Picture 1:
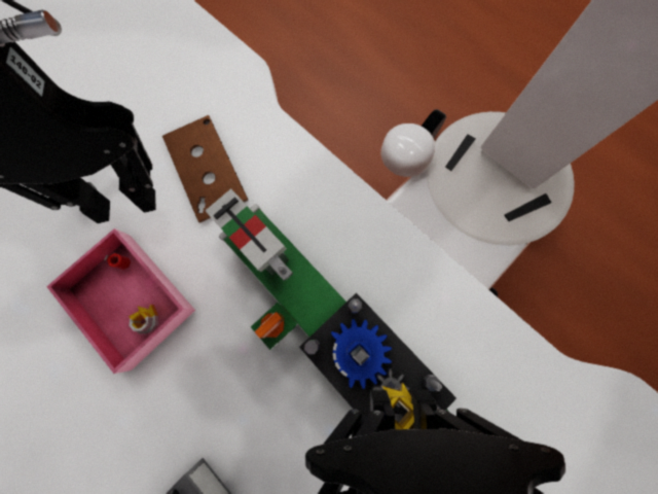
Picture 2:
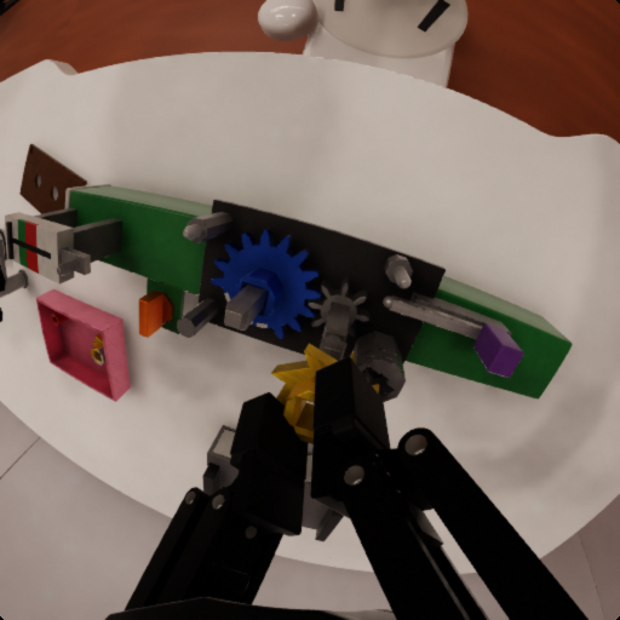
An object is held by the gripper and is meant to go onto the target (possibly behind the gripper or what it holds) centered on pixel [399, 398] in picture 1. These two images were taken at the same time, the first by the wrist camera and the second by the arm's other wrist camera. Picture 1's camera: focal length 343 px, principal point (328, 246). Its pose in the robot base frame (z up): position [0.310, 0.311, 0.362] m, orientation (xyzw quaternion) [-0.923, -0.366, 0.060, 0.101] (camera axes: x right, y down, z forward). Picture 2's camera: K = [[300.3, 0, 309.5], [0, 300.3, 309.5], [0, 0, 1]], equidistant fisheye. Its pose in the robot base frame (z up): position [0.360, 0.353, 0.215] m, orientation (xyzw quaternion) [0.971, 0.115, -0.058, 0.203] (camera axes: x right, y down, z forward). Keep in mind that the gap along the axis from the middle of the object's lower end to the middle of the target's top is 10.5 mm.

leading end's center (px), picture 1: (396, 411)
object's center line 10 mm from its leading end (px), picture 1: (399, 412)
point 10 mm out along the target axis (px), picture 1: (402, 402)
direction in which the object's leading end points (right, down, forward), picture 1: [0.03, 0.37, 0.93]
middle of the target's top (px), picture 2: (330, 356)
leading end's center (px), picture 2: (324, 393)
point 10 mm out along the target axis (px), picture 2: (326, 375)
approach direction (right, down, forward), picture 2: [0.16, -0.38, 0.91]
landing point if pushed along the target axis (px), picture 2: (328, 372)
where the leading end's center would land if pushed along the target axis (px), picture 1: (394, 407)
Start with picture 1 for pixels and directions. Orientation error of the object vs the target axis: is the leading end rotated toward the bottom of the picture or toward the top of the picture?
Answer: down
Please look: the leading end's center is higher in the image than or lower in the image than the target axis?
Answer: lower
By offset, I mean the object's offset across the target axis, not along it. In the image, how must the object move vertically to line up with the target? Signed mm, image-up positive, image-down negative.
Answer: +4.8 mm
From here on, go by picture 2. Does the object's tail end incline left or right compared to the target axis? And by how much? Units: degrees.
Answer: left, 5°
